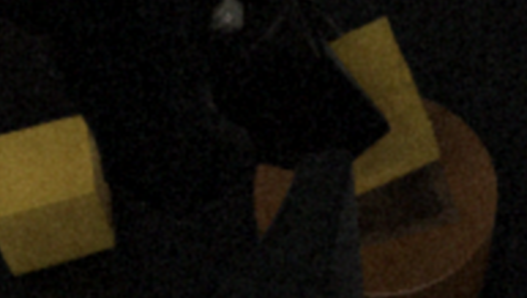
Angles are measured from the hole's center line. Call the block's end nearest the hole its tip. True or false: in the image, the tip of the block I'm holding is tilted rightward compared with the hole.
True
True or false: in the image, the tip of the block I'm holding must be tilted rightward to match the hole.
False
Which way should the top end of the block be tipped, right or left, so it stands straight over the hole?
It should be tipped right.
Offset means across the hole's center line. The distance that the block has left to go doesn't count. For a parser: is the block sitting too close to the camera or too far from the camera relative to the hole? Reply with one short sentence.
It is too far from the camera.
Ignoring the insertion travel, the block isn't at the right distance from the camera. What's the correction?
Bring it closer to the camera.
